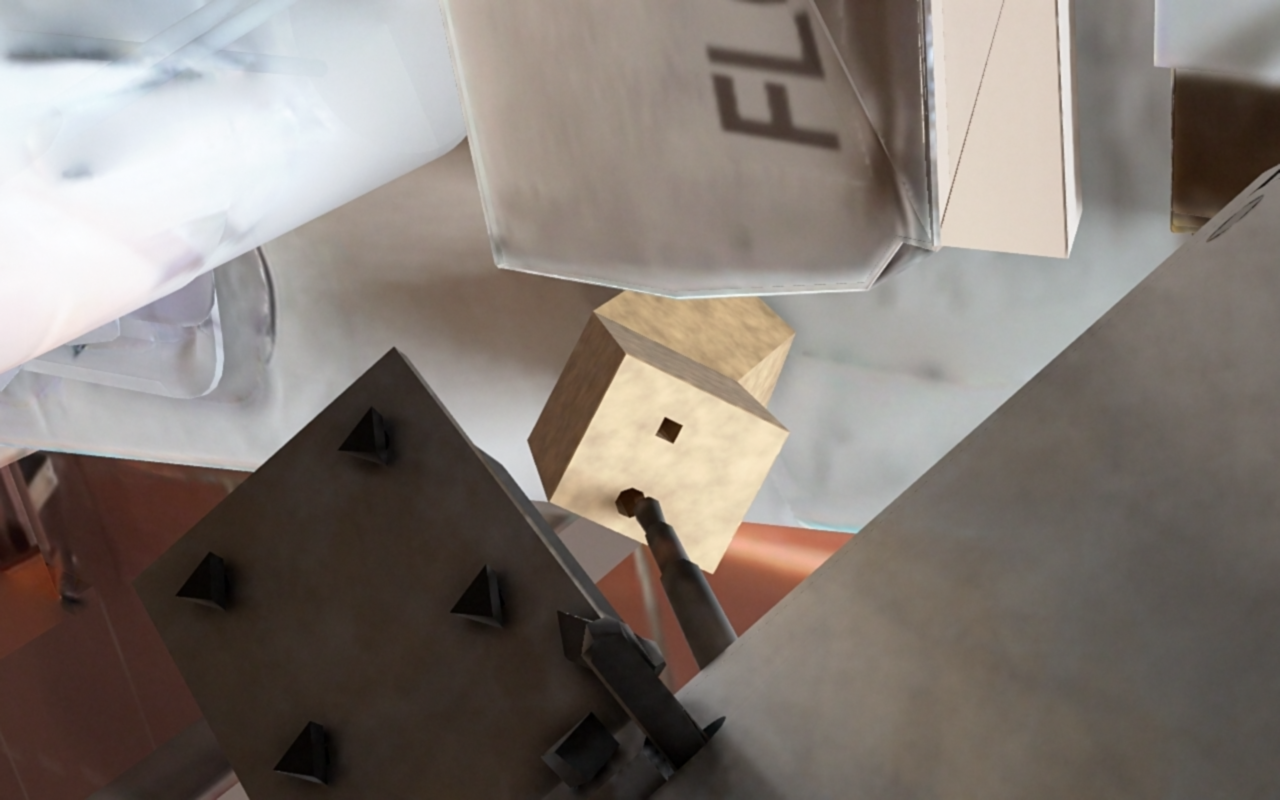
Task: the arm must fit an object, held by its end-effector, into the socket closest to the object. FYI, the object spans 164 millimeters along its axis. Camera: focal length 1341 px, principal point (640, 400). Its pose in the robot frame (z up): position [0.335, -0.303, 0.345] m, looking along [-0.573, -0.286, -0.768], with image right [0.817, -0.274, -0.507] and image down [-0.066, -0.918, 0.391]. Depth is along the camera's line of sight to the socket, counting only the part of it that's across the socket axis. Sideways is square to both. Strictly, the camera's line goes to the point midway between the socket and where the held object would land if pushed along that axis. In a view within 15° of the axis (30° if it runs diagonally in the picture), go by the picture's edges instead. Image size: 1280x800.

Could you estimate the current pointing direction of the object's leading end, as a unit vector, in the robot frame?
[-0.66, -0.03, -0.75]

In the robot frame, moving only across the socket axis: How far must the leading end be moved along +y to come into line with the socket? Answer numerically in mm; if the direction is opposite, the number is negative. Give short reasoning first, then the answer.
Move right ≈ -2.6 mm, along [0.73, 0.18, -0.66]
Move farther from the camera ≈ -1.7 mm, along [0.14, -0.98, -0.12]
y: -2.6 × 0.18 + -1.7 × -0.98 = 1.2 mm
Answer: +1.2

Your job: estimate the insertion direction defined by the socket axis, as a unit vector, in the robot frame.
[-0.67, 0.00, -0.74]

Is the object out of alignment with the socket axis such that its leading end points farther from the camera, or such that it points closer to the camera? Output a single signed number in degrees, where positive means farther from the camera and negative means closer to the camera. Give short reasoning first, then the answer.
Leading end at (646, 508)
50 mm back along its center line: (683, 584)
If it were straight, that would be at (690, 588)
The difference has a component of 6.9 px closer to the camera
At about 4.5 px/mm, that's 6.9 / 4.5 = 1.5 mm
Its back end leans asin(1.5 / 50) = 2° that way, so its leading end points farther from the camera
Answer: +2

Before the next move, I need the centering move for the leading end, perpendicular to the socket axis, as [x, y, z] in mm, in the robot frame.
[-2.1, 1.1, 1.9]

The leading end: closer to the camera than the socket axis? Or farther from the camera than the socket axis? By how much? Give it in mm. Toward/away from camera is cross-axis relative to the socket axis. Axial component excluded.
1.7 mm farther

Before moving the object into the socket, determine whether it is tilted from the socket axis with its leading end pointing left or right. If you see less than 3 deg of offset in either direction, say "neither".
neither

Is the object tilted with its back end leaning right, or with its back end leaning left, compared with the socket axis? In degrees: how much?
1 deg left

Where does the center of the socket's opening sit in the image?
(630, 502)

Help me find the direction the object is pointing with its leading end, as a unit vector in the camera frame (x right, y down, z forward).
[-0.15, -0.23, 0.96]

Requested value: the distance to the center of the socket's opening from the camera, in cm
32.5 cm

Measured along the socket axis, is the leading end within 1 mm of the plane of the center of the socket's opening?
no

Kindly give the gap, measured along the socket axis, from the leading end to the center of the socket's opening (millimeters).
4.2
